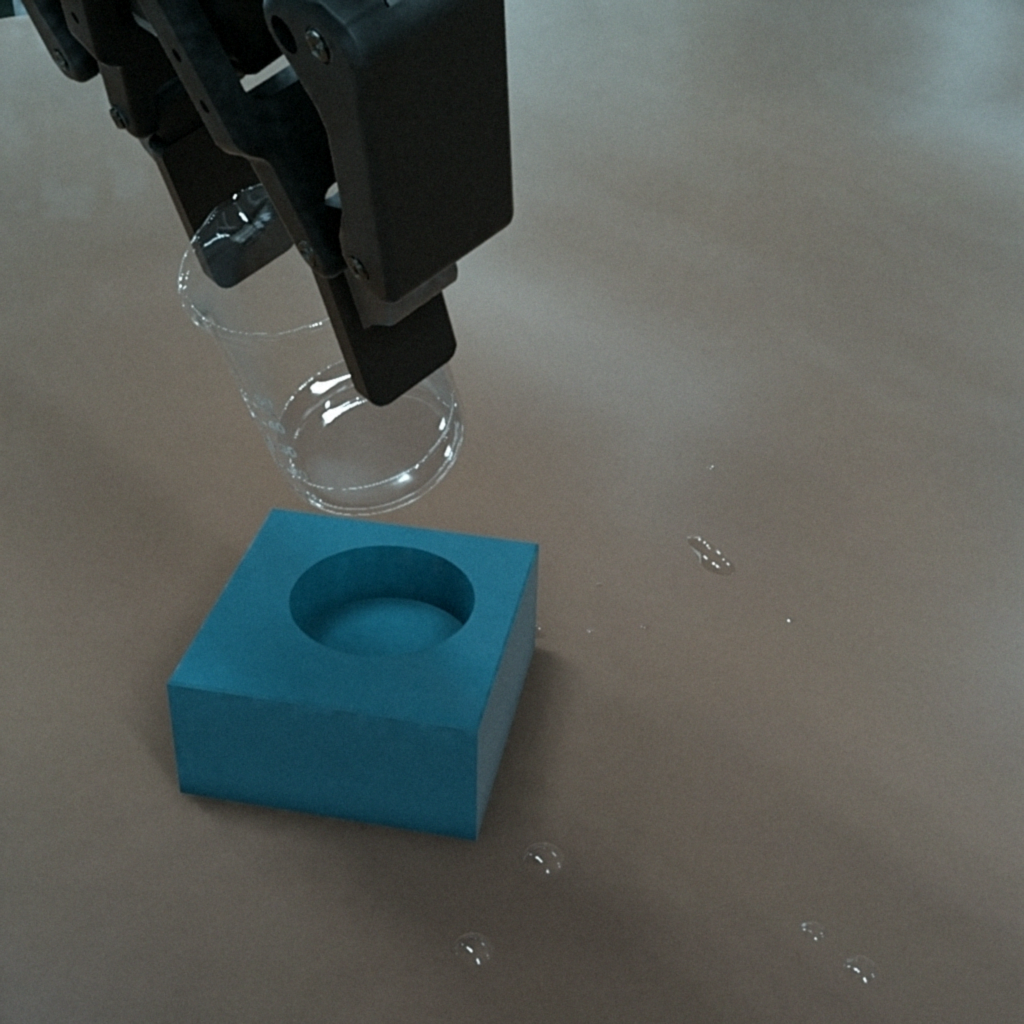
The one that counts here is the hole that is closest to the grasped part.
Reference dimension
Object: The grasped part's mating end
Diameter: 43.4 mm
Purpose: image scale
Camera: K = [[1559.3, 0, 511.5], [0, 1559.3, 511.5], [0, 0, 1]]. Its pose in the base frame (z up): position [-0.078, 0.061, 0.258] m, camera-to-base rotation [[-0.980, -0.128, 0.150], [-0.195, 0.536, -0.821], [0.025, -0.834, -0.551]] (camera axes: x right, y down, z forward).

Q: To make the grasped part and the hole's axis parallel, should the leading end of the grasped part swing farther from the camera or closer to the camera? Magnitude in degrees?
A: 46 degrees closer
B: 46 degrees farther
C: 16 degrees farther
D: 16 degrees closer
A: D

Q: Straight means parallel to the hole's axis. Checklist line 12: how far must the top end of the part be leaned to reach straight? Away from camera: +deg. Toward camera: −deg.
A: 16°

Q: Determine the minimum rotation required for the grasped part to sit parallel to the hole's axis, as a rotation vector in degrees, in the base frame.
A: [19, -10, 0]

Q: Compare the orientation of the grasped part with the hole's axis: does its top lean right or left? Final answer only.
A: Left

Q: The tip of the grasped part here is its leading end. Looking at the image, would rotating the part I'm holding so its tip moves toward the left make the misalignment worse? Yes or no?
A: No

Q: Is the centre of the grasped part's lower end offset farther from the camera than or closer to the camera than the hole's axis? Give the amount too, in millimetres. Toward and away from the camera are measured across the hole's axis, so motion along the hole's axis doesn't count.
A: 0.0 mm

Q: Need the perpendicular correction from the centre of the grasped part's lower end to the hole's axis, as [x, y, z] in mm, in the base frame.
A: [0.0, 0.0, 0.0]

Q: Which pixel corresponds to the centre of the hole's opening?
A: (382, 598)

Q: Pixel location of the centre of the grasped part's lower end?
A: (378, 451)

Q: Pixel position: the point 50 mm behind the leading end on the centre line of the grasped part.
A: (309, 289)

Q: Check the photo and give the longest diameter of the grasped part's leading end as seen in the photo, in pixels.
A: 178 px

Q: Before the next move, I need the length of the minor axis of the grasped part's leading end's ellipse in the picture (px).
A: 126 px

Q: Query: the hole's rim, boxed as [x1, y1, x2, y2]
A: [288, 545, 474, 656]

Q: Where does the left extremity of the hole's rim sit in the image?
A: (288, 601)

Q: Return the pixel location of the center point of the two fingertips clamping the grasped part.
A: (334, 326)

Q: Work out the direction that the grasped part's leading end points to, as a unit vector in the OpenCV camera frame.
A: [0.21, 0.62, 0.75]

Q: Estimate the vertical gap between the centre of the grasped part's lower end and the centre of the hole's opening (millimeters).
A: 41.3 mm

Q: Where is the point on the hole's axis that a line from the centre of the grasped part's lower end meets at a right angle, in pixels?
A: (378, 451)

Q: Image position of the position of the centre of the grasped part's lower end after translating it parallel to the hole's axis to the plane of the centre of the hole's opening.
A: (382, 598)

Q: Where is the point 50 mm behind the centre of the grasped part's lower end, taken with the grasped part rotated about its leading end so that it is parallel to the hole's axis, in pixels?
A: (373, 245)

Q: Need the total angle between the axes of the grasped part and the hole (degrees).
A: 22 degrees
